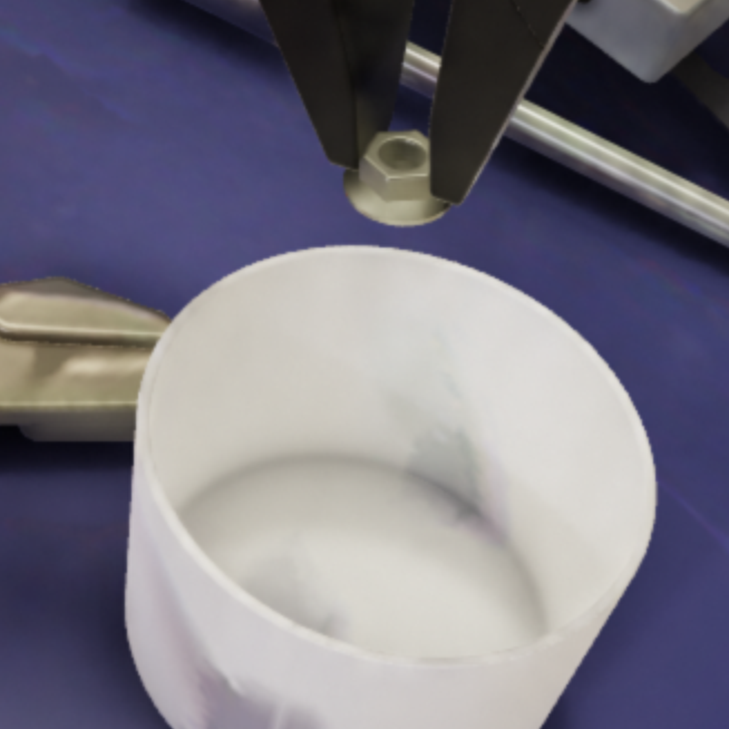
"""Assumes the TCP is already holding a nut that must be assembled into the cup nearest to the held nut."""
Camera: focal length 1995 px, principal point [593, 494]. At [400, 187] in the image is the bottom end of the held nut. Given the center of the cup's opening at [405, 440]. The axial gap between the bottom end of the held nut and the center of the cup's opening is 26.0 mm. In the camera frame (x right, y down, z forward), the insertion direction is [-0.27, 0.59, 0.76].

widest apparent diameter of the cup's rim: 507 px
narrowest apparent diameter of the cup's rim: 385 px
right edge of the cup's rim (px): [646, 511]
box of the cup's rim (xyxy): [151, 252, 645, 654]
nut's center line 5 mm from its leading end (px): [402, 155]
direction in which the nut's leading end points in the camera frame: [-0.13, 0.63, 0.76]
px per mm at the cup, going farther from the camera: 6.0
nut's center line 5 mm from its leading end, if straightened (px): [408, 157]
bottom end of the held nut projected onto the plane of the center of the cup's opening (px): [362, 326]
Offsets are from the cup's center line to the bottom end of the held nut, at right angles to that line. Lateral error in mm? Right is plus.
-9.5 mm
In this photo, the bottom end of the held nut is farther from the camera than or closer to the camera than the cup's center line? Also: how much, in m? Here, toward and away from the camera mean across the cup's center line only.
0.0167 m farther
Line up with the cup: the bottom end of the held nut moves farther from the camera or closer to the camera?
closer
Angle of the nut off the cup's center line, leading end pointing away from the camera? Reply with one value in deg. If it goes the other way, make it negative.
-1
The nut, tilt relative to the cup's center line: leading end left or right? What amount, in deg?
8° right
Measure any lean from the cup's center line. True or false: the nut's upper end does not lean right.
true
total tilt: 8°
